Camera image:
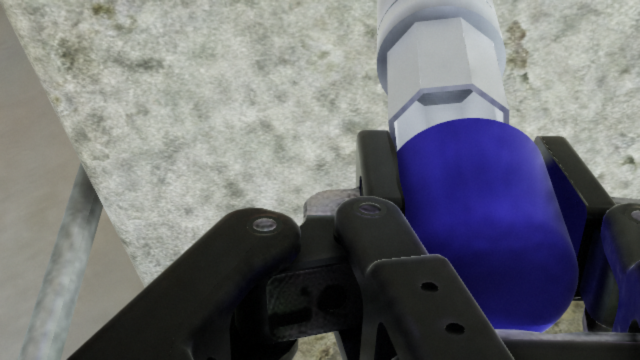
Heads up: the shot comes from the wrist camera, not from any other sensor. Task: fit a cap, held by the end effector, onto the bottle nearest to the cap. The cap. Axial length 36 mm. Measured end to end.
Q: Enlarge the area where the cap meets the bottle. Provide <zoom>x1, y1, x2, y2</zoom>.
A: <zoom>310, 0, 640, 330</zoom>
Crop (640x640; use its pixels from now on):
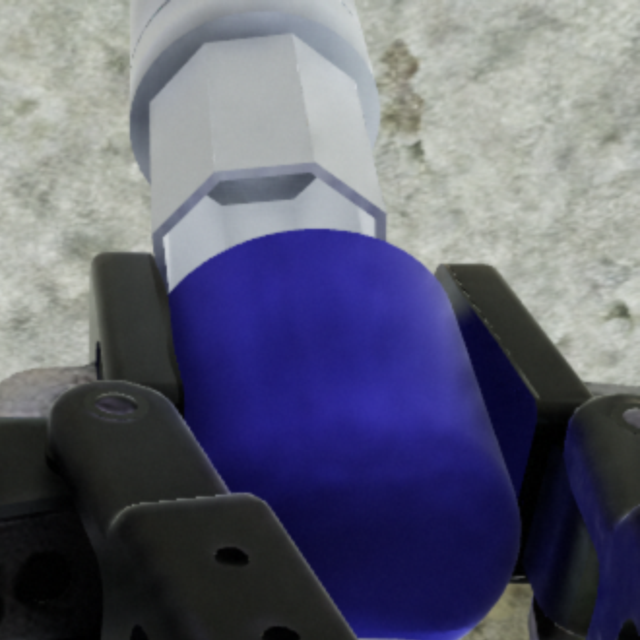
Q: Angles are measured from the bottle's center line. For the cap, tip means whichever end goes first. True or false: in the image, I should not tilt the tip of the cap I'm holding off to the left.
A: True
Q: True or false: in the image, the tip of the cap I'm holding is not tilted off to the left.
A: False
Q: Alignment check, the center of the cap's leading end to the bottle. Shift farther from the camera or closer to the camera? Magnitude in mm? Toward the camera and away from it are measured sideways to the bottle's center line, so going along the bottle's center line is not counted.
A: Closer, 2.5 mm
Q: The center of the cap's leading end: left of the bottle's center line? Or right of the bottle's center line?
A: Right
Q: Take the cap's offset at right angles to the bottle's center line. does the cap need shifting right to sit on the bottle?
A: no
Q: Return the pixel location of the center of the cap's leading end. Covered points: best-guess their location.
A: (298, 356)
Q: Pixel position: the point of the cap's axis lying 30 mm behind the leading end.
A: (338, 548)
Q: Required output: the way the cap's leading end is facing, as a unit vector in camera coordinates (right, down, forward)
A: [0.02, -0.64, 0.77]
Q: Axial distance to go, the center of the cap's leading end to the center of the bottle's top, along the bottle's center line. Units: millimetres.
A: 15.4 mm
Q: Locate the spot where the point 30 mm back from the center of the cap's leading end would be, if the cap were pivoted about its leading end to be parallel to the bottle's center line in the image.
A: (326, 548)
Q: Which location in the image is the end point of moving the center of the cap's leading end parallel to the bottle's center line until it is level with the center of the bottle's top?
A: (286, 277)
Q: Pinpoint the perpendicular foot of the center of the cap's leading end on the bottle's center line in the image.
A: (279, 342)
